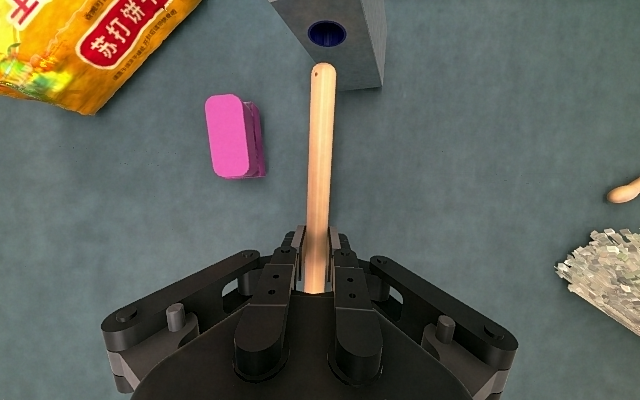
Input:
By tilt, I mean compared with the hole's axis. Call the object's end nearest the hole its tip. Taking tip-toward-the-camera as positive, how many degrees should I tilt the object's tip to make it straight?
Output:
-7 degrees

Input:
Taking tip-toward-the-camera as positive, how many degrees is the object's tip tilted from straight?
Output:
7 degrees

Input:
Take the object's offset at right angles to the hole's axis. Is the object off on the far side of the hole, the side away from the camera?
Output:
Yes
